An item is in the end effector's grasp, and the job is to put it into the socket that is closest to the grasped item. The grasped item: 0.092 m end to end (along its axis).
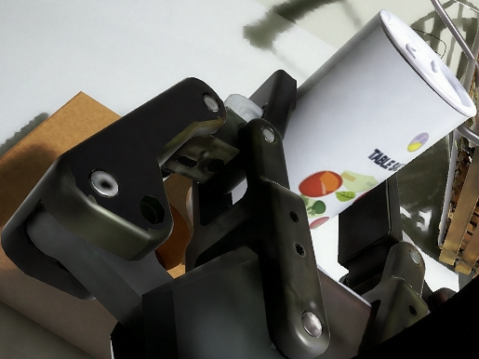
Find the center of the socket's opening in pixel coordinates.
[140, 227]

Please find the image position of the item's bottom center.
[229, 226]

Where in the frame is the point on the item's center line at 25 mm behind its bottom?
[274, 188]

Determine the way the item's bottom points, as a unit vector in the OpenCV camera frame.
[-0.65, 0.55, 0.53]

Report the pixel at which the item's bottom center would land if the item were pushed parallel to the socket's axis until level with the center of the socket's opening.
[205, 260]

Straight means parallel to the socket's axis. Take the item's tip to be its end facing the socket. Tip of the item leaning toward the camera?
Yes

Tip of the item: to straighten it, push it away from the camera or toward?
Away

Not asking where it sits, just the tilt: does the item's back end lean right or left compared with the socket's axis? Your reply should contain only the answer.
Right

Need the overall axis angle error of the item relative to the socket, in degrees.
16
